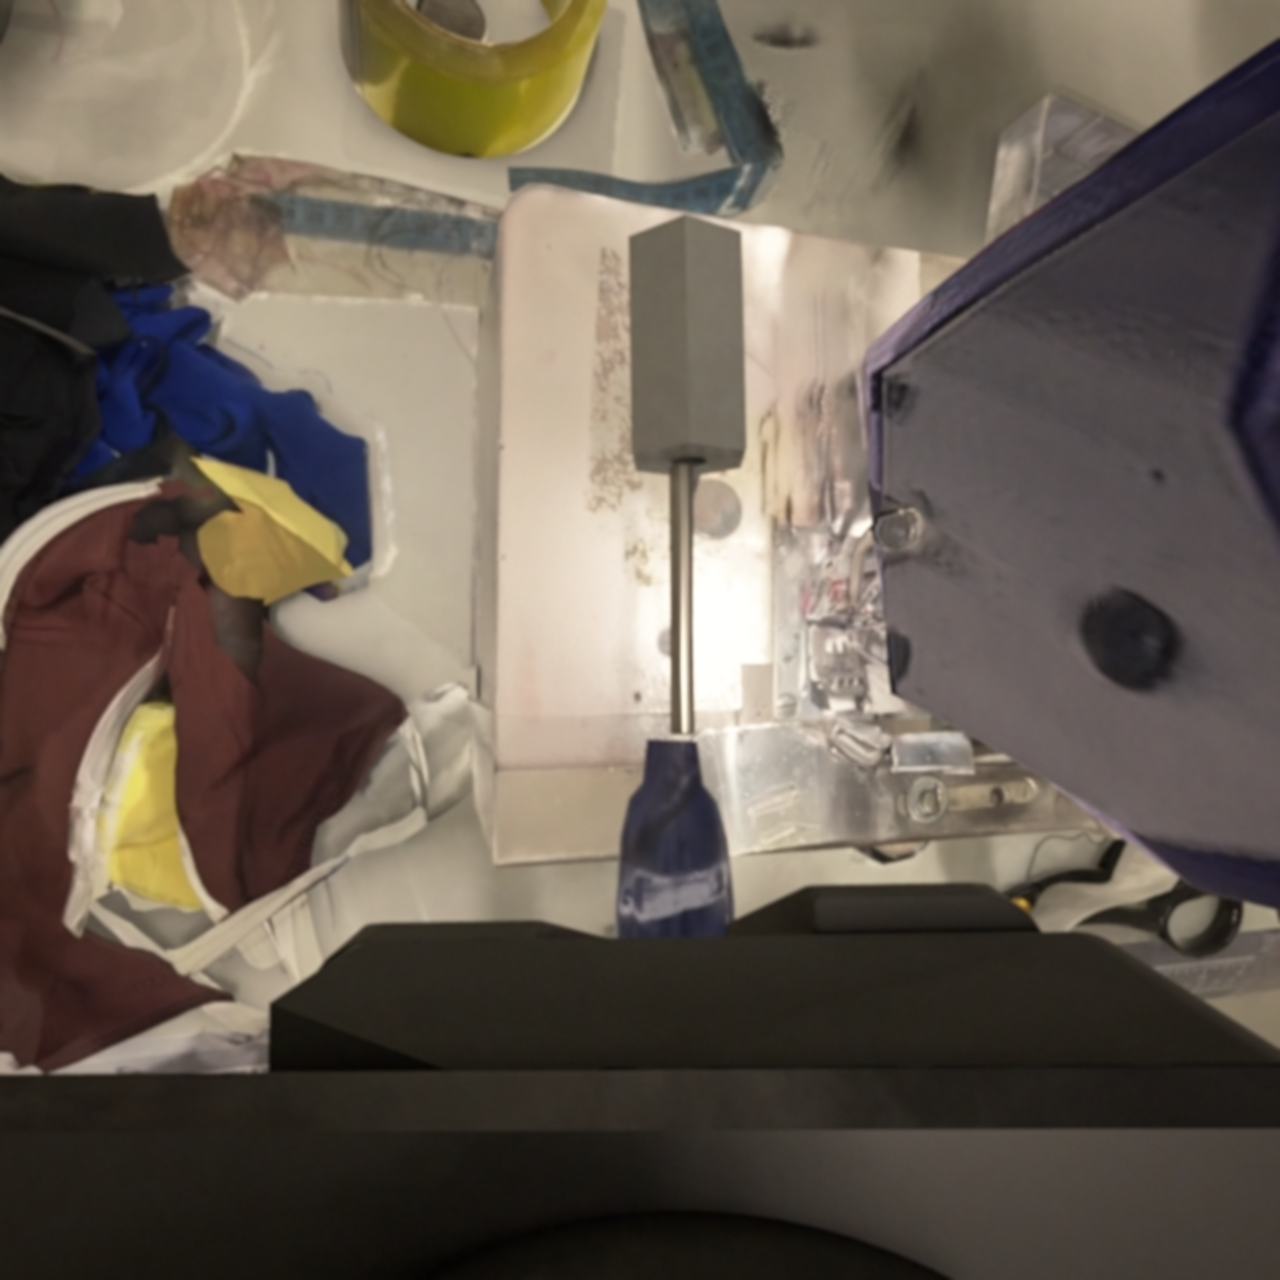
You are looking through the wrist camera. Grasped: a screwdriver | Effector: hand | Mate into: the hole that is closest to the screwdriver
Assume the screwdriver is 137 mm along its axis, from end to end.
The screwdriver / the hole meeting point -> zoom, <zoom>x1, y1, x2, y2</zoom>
<zoom>570, 420, 760, 610</zoom>
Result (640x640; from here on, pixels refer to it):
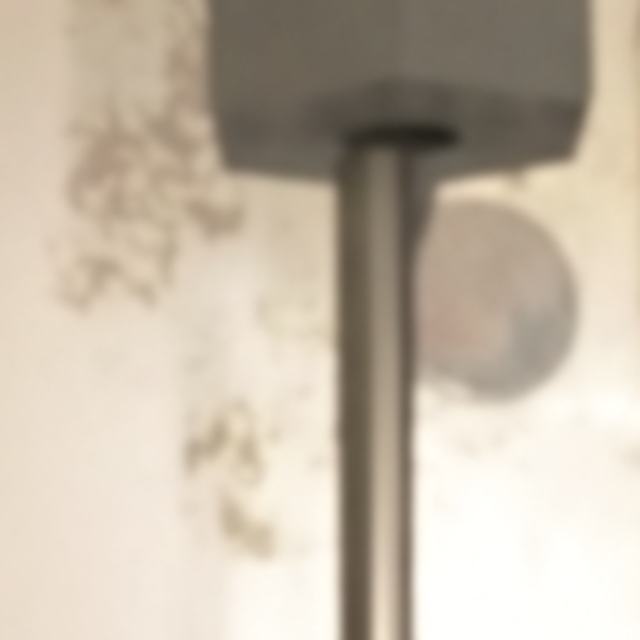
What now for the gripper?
Swing the screwdriver's back end 2.9° away from the camera, pivoting on its leading end. Shift the screwdriver 0.2 cm right and 0.2 cm away from the camera. Then push it straight in.
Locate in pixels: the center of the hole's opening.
[399, 140]
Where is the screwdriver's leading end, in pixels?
[374, 156]
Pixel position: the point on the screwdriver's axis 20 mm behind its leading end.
[379, 496]
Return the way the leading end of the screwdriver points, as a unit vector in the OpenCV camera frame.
[-0.01, -0.99, 0.10]
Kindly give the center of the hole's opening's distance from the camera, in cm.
16.0 cm
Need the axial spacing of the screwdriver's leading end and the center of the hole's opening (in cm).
0.1 cm
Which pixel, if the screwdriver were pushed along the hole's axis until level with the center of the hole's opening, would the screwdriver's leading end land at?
[374, 132]
